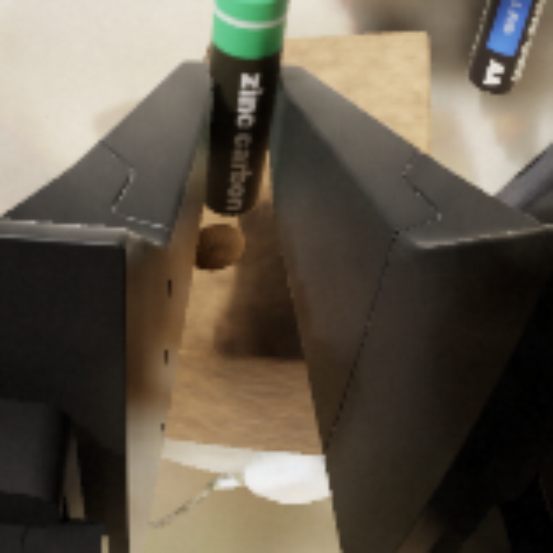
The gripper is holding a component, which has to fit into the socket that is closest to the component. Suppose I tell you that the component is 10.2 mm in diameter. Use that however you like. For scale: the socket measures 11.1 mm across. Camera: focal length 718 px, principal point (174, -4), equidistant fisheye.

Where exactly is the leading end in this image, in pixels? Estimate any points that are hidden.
(228, 199)
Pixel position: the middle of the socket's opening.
(215, 246)
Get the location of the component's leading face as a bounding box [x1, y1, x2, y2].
[199, 177, 258, 222]
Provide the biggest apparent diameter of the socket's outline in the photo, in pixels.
61
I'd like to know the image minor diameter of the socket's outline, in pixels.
46
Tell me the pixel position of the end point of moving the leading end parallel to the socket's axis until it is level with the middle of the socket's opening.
(241, 245)
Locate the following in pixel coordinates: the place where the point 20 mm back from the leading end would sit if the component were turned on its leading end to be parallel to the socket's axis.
(205, 113)
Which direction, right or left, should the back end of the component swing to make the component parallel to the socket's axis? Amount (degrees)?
14° left
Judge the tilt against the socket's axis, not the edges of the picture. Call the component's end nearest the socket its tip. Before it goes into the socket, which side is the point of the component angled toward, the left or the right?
It's angled toward the left.
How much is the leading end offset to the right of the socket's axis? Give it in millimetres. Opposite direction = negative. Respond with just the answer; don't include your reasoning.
4.6
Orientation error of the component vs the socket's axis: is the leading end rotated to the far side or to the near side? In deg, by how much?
5° to the far side
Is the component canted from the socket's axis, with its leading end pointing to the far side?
Yes
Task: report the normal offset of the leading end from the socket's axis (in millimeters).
4.8
